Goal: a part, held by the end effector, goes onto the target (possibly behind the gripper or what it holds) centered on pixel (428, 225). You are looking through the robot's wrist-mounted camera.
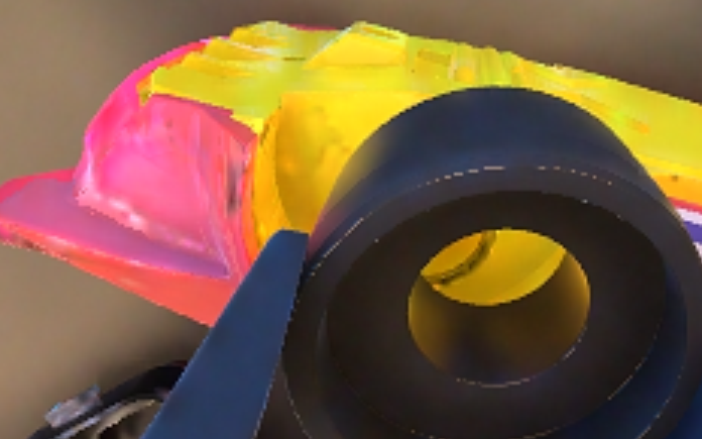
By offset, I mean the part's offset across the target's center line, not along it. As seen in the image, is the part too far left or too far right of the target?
Too far right
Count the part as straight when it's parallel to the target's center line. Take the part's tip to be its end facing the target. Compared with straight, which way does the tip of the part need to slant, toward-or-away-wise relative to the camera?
Away from the camera
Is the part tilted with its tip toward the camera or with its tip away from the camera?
It's tilted 10° with its tip toward the camera.
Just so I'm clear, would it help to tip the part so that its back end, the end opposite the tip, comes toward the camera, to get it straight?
Yes
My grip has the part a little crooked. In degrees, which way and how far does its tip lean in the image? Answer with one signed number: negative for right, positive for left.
2°
